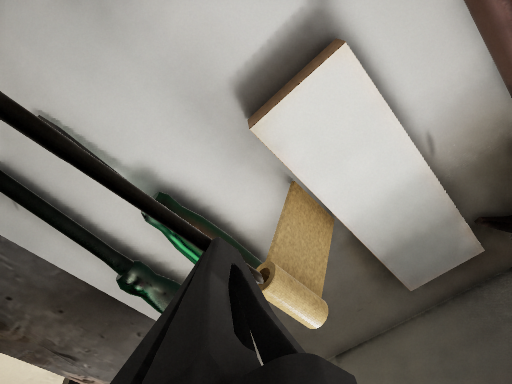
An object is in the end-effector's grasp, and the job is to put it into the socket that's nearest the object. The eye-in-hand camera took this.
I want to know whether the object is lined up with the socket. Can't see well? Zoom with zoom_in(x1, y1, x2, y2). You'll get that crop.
zoom_in(210, 230, 310, 330)
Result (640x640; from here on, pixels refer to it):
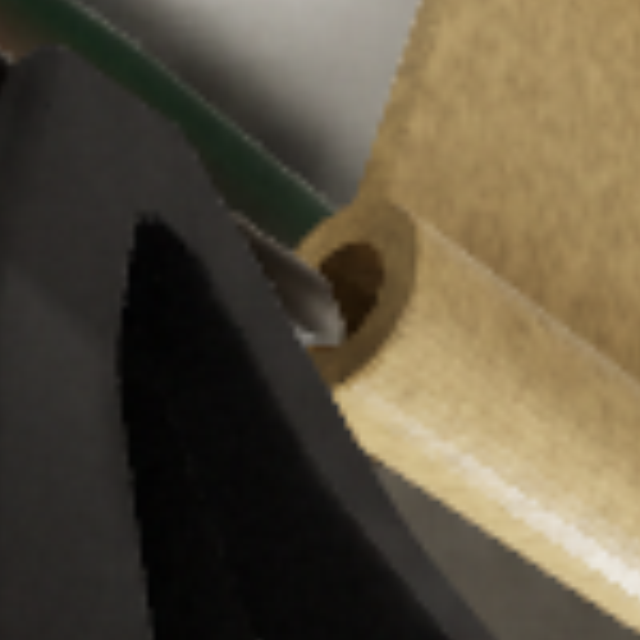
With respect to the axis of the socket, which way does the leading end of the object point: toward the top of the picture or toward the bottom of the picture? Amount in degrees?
Up, 1°
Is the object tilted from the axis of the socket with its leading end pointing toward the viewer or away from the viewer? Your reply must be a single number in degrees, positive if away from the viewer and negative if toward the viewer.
6
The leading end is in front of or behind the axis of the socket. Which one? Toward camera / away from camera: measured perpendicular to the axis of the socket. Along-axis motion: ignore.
In front
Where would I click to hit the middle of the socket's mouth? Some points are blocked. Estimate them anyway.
(338, 295)
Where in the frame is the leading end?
(335, 334)
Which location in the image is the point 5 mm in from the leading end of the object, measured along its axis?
(294, 306)
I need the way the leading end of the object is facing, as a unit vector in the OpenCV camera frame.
[0.64, 0.58, 0.51]
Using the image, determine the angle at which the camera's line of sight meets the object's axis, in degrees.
48°
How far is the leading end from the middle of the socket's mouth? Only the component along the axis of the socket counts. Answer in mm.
1.4 mm
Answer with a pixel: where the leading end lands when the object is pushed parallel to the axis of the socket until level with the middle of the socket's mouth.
(348, 342)
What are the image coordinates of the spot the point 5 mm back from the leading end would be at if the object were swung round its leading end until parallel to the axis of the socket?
(291, 303)
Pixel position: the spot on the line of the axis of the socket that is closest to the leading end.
(326, 286)
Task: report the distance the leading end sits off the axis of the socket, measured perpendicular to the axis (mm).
5.2 mm
